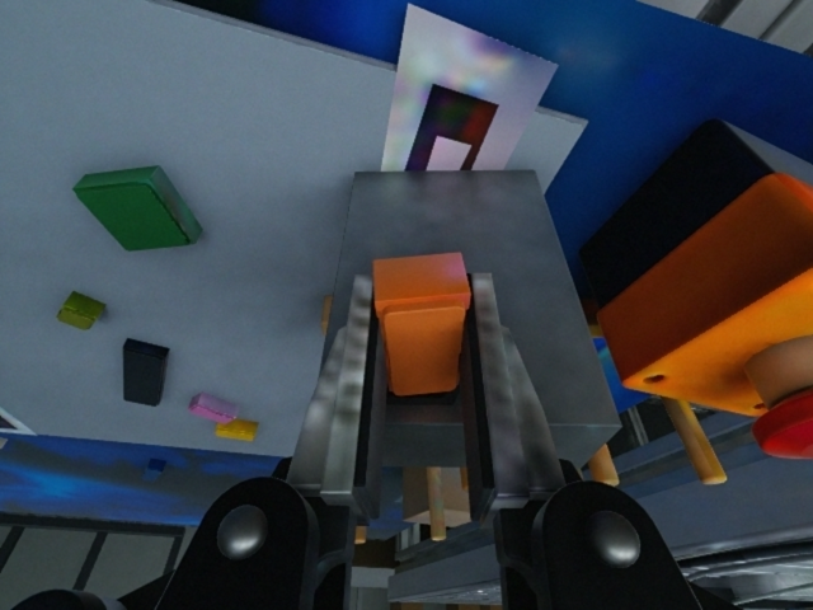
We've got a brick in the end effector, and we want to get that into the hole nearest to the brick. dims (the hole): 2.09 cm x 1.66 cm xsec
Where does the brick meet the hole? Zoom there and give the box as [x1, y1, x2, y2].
[320, 240, 560, 480]
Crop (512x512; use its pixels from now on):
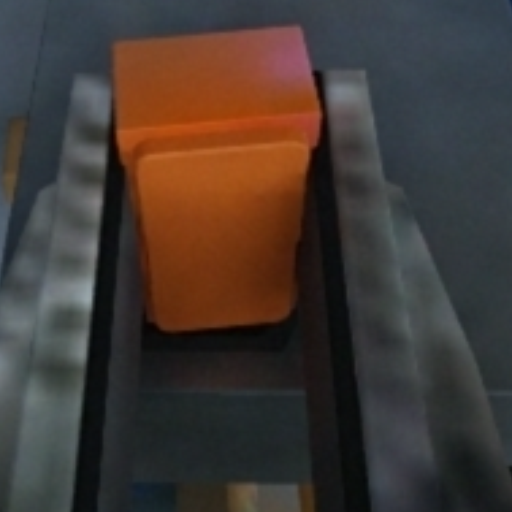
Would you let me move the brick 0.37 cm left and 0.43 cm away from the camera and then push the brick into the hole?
No. Roll the brick 6 degrees clockwise, as seen from its back end. Then make that move, and guide it straight in.
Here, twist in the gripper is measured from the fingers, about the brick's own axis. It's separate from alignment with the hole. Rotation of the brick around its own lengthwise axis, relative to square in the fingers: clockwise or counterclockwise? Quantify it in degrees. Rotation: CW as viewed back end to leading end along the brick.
Counterclockwise, 6 degrees
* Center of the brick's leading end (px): (217, 283)
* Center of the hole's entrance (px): (183, 268)
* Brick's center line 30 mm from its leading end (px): (213, 99)
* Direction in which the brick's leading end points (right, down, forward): [0.04, 0.63, 0.78]
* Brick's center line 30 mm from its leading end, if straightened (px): (220, 96)
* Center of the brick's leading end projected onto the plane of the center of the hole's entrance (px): (217, 301)
